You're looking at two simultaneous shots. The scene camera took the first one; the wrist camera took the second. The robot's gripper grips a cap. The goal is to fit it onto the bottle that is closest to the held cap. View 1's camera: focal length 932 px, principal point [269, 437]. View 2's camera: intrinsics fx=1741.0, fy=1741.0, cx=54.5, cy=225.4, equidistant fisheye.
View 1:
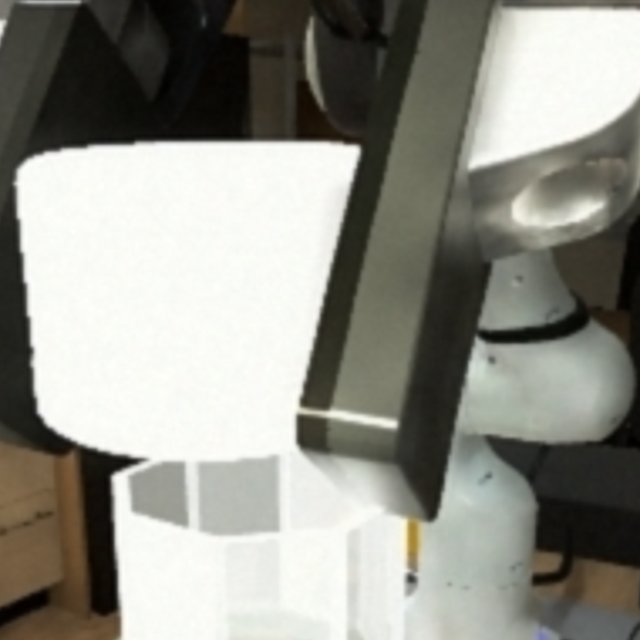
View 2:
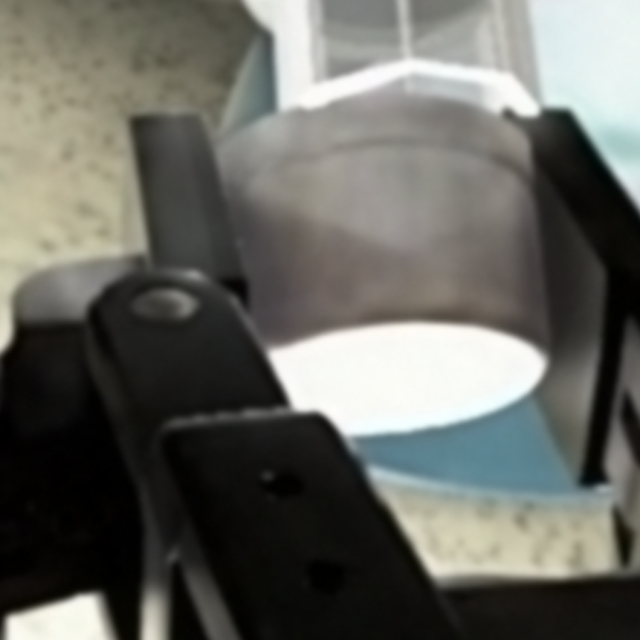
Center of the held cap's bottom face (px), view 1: [213, 398]
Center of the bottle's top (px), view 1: [255, 483]
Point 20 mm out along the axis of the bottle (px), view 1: [250, 252]
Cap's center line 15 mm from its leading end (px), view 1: [205, 236]
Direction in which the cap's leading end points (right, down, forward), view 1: [0.03, 0.91, 0.41]
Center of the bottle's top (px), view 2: [414, 136]
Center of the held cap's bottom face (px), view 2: [365, 165]
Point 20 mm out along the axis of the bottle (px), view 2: [431, 317]
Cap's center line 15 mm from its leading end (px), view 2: [378, 313]
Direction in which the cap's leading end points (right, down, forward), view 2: [-0.02, -0.92, 0.38]
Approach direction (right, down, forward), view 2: [0.02, -0.87, 0.48]
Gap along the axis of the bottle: 6.1 mm
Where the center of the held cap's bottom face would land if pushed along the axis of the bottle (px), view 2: [360, 111]
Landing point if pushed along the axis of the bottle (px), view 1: [215, 460]
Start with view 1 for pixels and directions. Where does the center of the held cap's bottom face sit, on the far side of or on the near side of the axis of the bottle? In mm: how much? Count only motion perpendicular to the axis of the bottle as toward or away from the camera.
6.5 mm to the far side
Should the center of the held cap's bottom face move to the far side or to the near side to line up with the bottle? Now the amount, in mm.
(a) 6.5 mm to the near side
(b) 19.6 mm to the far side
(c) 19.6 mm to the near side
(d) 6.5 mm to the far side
a
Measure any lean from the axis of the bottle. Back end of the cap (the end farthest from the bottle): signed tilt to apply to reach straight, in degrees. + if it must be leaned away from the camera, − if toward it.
6.8°
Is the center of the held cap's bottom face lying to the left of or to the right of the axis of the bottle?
Left
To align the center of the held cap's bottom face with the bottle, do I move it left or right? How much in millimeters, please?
3.5 mm right
